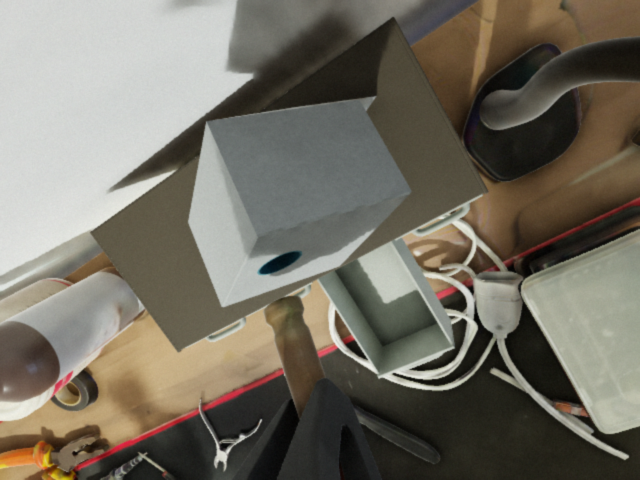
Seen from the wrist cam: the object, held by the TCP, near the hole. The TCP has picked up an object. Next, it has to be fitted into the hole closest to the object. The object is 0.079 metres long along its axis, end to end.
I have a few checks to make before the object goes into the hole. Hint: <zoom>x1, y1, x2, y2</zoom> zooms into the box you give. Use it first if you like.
<zoom>120, 220, 350, 450</zoom>
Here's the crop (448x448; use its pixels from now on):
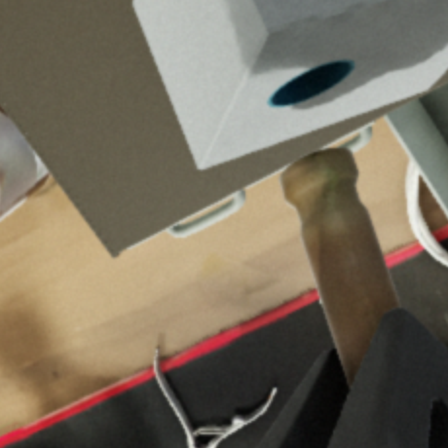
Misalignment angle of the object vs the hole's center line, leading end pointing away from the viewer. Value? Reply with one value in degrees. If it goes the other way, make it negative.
8
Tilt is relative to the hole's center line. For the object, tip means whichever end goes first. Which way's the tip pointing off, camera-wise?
Away from the camera.
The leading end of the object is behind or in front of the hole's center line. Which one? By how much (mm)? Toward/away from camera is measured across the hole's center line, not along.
8.2 mm behind
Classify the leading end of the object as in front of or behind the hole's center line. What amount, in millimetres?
8.2 mm behind
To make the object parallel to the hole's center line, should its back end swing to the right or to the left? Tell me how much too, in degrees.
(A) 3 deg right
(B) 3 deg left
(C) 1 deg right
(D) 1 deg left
A
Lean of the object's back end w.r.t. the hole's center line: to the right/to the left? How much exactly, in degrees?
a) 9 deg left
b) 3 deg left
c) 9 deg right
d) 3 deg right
b
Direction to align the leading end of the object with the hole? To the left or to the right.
right
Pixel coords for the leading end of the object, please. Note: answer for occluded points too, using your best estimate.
[313, 161]
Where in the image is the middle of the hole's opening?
[311, 84]
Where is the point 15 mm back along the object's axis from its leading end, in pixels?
[342, 238]
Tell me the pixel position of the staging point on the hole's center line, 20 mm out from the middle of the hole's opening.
[358, 188]
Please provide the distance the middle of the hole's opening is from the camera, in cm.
15.2 cm
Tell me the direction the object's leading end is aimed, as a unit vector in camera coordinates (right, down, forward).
[-0.37, -0.83, 0.41]
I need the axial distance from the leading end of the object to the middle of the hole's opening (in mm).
10.9
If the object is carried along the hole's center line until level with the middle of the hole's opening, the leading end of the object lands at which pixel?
[289, 107]
